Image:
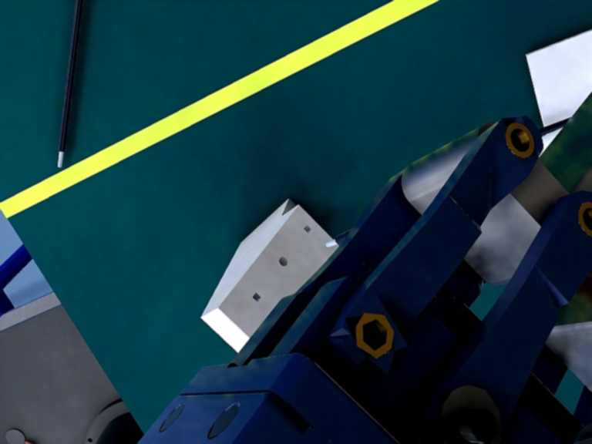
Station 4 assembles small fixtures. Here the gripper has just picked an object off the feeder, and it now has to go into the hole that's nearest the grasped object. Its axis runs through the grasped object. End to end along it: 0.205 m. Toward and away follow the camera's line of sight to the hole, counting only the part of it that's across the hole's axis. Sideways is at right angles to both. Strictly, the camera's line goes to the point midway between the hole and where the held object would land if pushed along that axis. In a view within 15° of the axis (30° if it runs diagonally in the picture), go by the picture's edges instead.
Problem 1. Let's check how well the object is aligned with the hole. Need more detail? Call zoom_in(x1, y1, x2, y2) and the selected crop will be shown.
zoom_in(250, 200, 360, 310)
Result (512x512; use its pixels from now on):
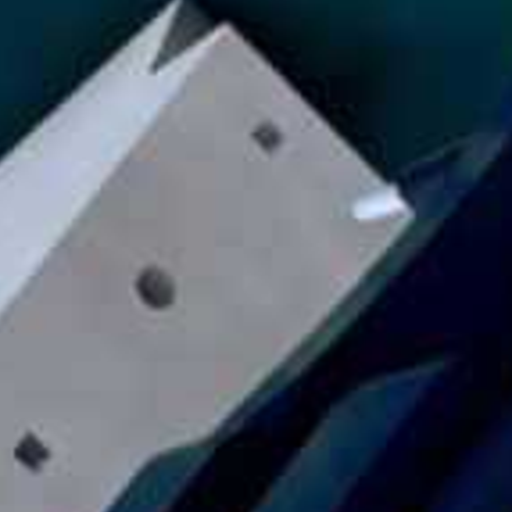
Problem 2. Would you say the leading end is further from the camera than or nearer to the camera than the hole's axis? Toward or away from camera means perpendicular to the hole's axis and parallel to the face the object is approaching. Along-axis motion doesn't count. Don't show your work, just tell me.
Nearer
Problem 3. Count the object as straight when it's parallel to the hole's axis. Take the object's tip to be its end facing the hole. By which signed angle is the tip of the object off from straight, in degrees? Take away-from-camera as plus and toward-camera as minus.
+10°
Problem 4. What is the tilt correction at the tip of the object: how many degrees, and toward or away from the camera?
10° toward the camera
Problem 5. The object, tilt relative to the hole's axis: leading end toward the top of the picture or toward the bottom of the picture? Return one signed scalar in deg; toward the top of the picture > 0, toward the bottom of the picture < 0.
+3
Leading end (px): (364, 209)
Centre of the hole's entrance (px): (155, 287)
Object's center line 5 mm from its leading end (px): (389, 198)
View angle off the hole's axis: 37°
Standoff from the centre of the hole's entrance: 42.0 mm
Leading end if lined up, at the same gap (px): (383, 152)
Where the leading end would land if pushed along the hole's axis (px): (135, 341)
